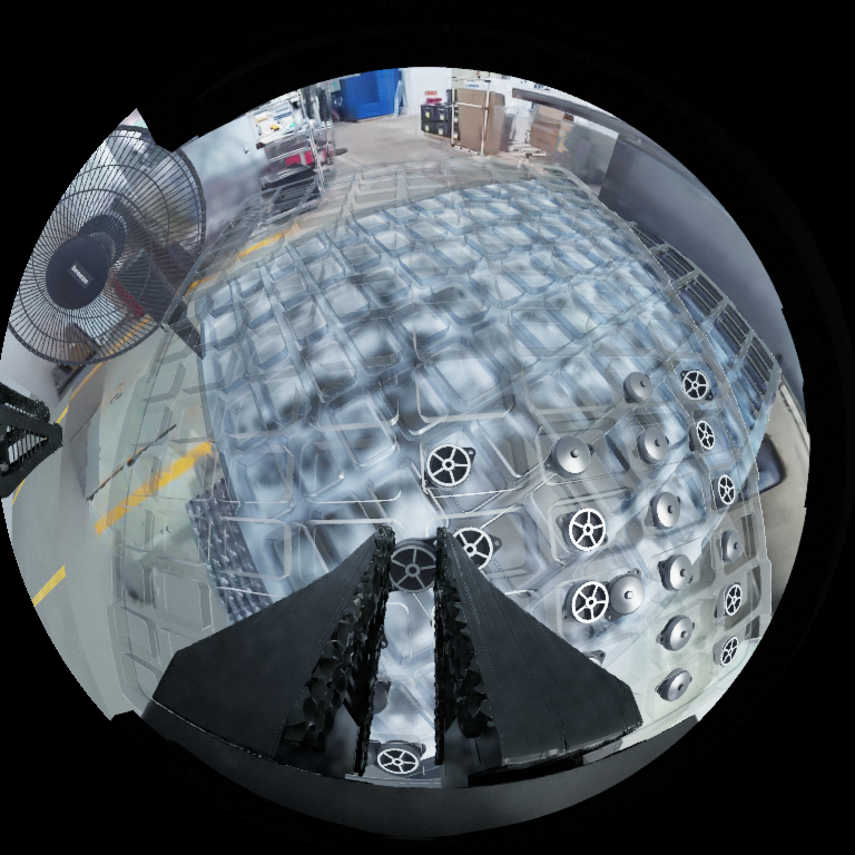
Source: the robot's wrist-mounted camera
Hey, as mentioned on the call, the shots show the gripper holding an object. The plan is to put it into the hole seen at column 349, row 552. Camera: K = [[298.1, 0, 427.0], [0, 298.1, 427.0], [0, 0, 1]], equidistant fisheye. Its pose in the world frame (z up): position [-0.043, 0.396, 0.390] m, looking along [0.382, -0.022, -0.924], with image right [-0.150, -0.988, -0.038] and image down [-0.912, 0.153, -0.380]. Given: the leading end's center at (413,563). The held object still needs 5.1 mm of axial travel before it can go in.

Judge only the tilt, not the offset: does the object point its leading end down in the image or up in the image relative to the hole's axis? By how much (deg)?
18 degrees up
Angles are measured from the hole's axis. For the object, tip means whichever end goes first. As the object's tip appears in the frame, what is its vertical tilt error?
Tip tilted up
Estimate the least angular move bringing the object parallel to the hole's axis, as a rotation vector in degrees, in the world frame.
[1, 18, 0]
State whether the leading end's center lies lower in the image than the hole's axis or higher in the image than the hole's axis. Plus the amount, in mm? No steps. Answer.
2.5 mm lower
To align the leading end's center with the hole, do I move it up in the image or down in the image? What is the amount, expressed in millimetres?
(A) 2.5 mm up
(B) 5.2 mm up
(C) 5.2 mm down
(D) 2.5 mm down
A
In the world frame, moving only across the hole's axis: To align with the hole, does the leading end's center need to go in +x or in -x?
+x
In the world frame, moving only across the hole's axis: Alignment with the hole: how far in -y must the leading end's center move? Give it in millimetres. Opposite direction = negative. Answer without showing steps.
-24.1
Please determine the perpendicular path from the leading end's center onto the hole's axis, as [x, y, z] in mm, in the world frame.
[6.2, 24.1, 0.0]
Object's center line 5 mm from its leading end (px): (413,568)
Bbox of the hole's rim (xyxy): [299, 516, 407, 586]
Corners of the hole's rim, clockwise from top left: (299,518), (402,516), (407,586), (300,583)
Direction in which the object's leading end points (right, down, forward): [0.01, 0.08, 1.00]
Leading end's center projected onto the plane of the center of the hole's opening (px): (415,562)
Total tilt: 18 degrees
